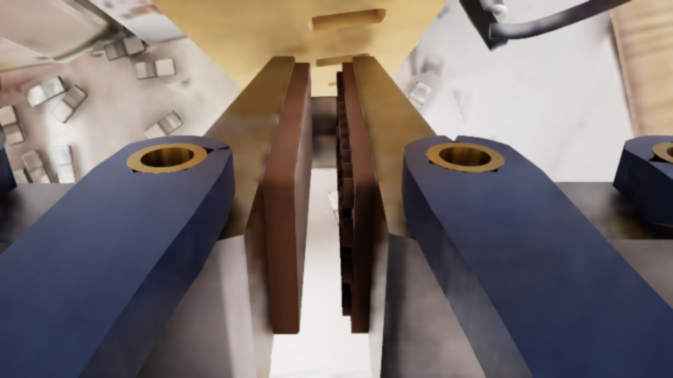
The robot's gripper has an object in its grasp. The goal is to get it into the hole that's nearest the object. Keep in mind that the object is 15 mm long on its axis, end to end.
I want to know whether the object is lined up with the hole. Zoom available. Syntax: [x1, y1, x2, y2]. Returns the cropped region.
[220, 0, 400, 180]
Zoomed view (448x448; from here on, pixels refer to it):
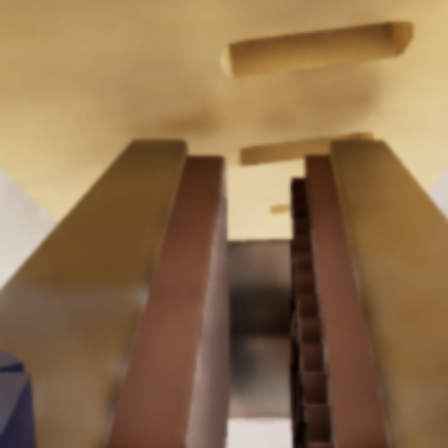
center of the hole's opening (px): (303, 149)
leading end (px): (256, 241)
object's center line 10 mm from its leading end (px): (259, 358)
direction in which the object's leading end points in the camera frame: [-0.03, -1.00, 0.03]
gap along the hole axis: 8 mm
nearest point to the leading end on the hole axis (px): (315, 239)
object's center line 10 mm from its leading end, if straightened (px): (271, 358)
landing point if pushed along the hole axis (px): (243, 148)
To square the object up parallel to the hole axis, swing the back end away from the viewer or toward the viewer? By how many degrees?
5° away
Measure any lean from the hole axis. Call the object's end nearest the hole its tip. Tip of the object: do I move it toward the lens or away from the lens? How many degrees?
Toward the lens, 5°
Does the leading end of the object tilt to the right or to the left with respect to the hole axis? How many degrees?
6° right
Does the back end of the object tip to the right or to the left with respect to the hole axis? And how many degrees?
6° left
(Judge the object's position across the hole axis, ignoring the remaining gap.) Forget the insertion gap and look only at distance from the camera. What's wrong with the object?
Too close to the camera.
